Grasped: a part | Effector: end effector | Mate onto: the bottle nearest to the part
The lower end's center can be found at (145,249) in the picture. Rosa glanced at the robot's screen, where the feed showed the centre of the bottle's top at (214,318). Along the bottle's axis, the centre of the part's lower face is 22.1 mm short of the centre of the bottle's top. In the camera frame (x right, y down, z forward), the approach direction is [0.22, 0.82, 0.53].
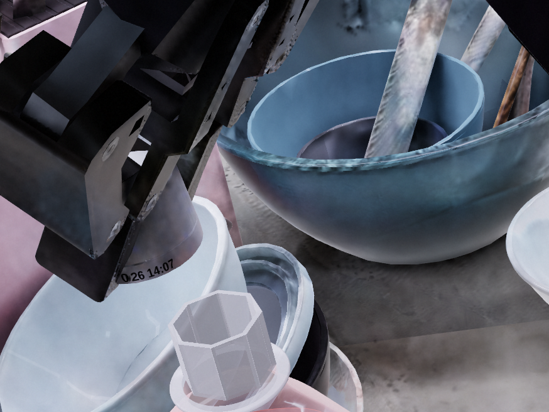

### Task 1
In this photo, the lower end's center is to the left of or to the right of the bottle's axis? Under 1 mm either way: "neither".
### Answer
left
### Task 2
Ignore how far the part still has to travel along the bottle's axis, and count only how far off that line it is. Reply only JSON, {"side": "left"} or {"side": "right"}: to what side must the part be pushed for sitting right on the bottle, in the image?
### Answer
{"side": "right"}
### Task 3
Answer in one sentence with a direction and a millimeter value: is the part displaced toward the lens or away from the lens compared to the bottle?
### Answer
It is displaced 7 mm away from the lens.
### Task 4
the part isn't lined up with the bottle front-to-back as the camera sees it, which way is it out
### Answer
back, away from the camera
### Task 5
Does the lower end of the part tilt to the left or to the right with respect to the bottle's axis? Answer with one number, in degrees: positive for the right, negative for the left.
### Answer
2
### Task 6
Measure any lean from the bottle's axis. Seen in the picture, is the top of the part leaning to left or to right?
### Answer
left
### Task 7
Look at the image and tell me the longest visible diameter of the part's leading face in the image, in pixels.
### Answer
121
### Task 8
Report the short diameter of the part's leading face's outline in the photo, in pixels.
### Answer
60
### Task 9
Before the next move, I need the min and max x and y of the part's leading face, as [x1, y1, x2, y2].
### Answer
[87, 215, 203, 285]
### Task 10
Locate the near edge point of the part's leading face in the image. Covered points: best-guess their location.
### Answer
(153,280)
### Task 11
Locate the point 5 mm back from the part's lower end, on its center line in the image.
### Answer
(139,233)
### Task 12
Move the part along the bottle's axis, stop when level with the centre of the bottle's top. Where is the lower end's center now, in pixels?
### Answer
(166,316)
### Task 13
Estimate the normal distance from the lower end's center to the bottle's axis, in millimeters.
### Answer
14
